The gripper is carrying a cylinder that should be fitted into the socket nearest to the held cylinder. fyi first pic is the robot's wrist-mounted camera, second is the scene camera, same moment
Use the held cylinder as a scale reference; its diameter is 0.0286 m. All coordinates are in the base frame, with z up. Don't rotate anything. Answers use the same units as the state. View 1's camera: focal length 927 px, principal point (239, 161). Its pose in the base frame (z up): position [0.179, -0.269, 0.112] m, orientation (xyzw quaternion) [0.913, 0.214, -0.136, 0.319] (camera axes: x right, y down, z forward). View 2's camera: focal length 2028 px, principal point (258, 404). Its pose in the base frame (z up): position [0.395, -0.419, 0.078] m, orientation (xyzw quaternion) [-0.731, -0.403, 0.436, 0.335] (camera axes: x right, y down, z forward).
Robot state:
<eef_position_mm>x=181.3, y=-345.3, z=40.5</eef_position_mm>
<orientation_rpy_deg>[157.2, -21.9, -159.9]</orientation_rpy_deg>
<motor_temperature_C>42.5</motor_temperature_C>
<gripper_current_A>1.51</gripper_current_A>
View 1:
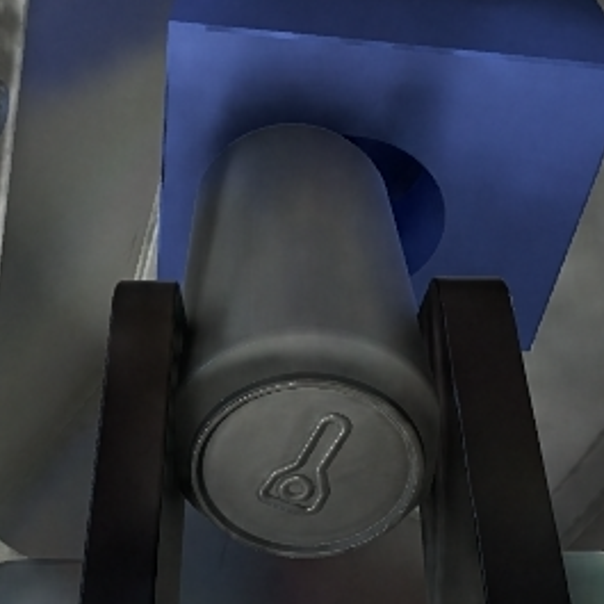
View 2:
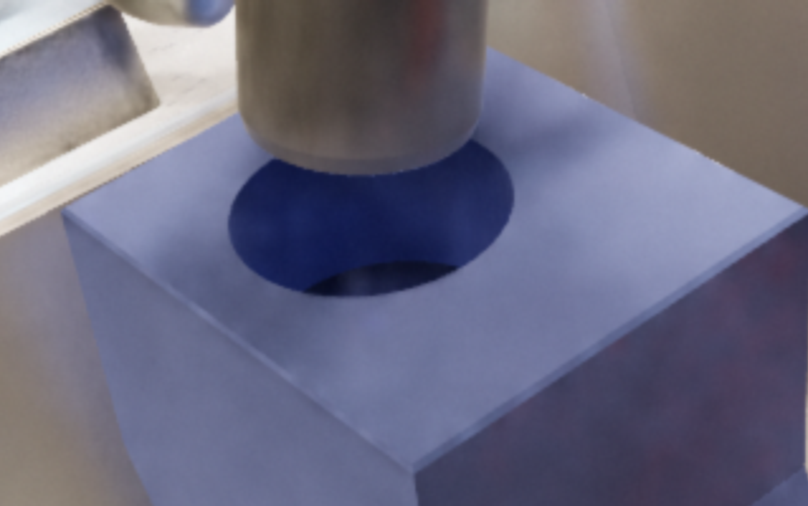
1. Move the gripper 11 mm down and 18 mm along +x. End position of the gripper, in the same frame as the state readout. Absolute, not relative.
x=199.3, y=-345.3, z=29.5

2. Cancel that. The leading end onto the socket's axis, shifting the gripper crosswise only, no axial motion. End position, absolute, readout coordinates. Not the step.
x=190.6, y=-349.4, z=37.7
